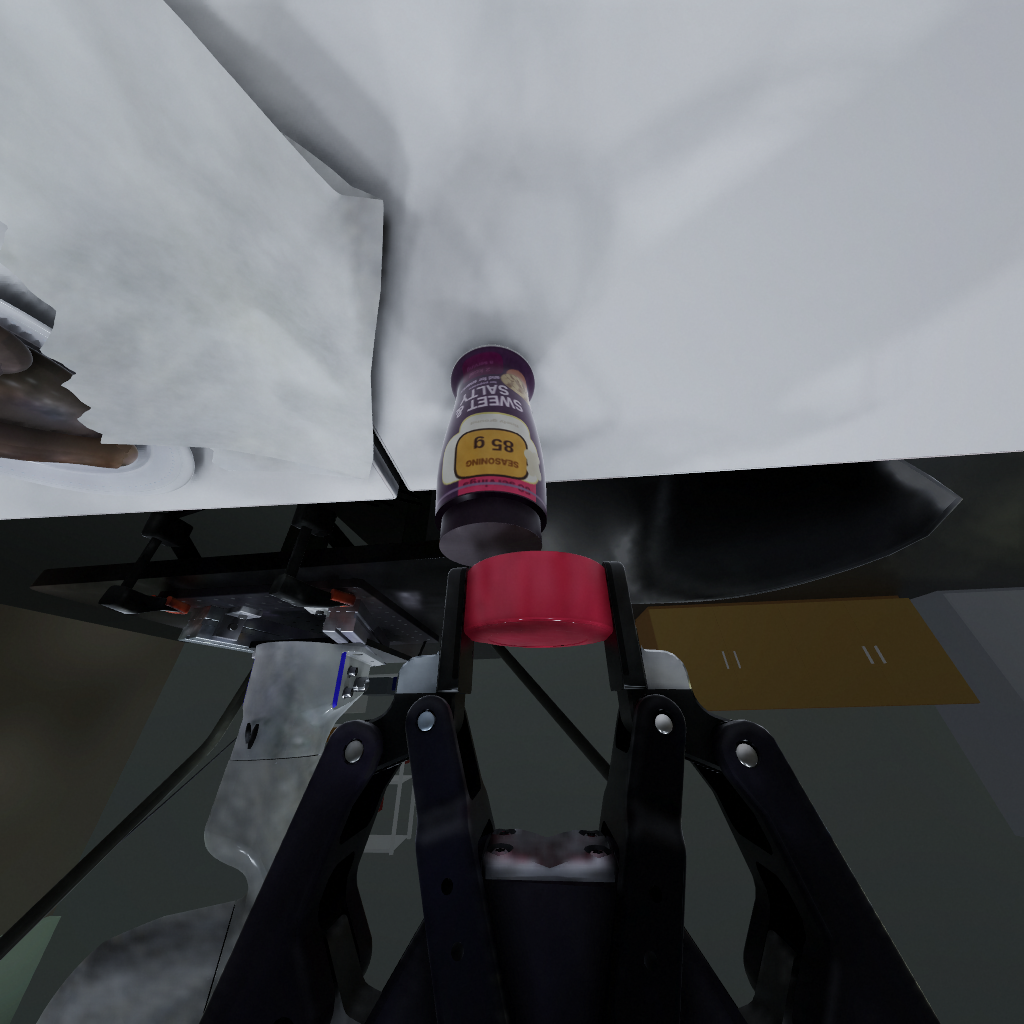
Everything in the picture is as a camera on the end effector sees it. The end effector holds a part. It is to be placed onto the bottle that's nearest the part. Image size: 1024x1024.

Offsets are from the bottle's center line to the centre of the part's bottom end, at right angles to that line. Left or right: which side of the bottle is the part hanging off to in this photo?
right

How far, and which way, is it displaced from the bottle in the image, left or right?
17 mm right

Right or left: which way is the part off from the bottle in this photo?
It's off to the right.

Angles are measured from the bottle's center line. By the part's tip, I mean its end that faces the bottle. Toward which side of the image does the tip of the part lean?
Right

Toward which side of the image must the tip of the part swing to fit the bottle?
Left

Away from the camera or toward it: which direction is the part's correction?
Away from the camera.

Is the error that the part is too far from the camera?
No

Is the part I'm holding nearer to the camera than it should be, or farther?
It's nearer than it should be.

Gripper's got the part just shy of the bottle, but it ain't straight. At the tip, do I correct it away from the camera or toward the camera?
Away
